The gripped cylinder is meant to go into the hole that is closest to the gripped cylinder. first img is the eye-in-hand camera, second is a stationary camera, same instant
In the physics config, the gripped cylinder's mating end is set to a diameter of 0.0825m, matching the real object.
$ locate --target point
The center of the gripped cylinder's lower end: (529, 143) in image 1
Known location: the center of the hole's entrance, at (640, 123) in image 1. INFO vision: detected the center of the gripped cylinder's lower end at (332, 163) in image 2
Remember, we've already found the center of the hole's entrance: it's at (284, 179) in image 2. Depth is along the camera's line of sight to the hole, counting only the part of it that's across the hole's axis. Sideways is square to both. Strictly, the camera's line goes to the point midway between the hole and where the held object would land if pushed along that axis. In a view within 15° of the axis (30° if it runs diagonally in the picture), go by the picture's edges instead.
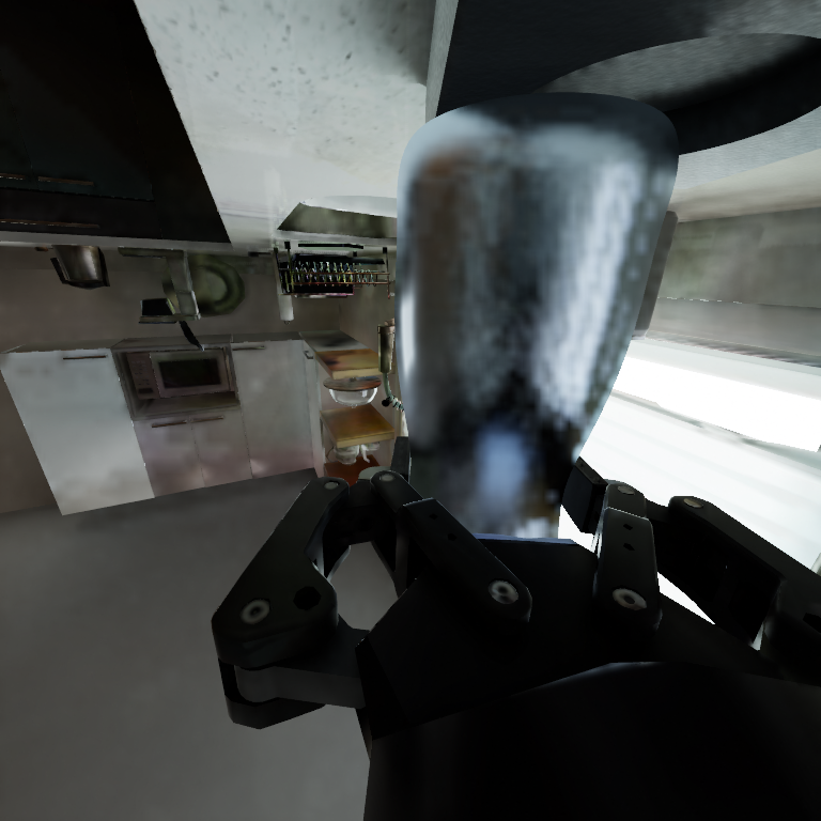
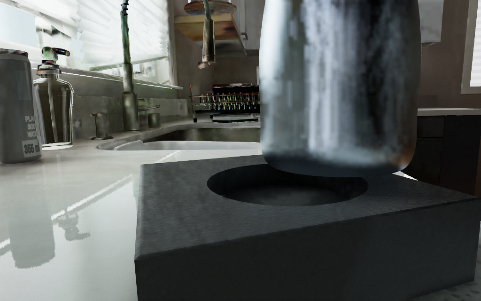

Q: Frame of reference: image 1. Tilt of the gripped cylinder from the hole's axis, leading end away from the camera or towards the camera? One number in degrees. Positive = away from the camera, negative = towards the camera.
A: -1.3
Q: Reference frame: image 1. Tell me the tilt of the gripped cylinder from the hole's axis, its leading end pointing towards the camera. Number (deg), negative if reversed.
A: +1.3
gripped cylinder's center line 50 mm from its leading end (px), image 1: (506, 308)
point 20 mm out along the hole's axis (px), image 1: (623, 199)
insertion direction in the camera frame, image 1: [0.02, -0.93, -0.37]
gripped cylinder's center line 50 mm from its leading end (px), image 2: (333, 75)
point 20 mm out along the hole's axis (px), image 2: (284, 142)
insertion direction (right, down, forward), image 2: [0.02, 0.99, 0.16]
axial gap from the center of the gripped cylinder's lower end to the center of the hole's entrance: 5.1 mm
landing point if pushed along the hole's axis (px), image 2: (331, 172)
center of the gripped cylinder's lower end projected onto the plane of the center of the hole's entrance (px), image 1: (531, 123)
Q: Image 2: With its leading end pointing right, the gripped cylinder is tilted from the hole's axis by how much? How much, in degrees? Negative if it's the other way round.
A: +0.4
